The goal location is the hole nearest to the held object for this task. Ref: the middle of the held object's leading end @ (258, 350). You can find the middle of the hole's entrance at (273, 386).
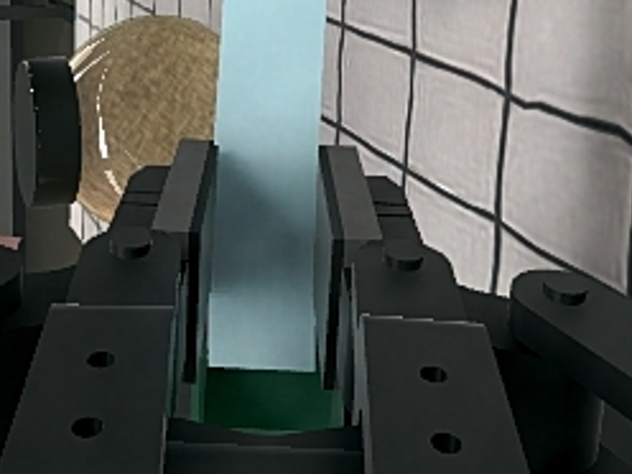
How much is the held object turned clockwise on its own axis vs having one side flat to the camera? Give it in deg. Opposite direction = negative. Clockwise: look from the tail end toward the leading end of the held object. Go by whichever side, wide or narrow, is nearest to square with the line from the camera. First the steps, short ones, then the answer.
Across its leading end, its midline runs from (205, 347) to (311, 352)
Square to the camera, that would run from (205, 346) to (311, 353)
So it's rolled about 2° counterclockwise
So: -2
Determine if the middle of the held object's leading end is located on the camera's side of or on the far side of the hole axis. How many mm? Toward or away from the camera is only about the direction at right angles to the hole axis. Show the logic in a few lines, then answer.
Leading end at (258, 350), hole at (273, 386)
Gap along the axis ≈ 3.1 mm
Pushed straight in, it lands at (257, 366)
Its miss has a component of 19.0 px away from the camera
Scale that way ≈ 3.66 px/mm
Offset = 19.0 / 3.66 = 5.2 mm
So: Far side, 5.2 mm
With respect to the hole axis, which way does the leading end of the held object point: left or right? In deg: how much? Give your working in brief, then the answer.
Leading end at (258, 350)
50 mm back along its center line: (274, 53)
If it were straight, that would be at (276, 64)
The difference has a component of 3.2 px left
At about 6.12 px/mm, that's 3.2 / 6.12 = 0.5 mm
Its tail end leans asin(0.5 / 50) = 1° that way, so its leading end points right
So: Right, 1°
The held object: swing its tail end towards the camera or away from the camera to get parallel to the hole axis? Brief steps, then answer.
If it were straight, the held object would be seen about 57° from end-on
It's seen about 68° from end-on
Its tail end leans 68 - 57 = 11° away from the camera, so its leading end points towards the camera
So: Towards
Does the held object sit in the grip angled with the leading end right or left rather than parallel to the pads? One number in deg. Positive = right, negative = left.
0
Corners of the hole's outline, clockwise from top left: (202, 345), (342, 352), (354, 434), (193, 425)
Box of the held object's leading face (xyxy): [203, 330, 314, 371]
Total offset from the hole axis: 5.9 mm
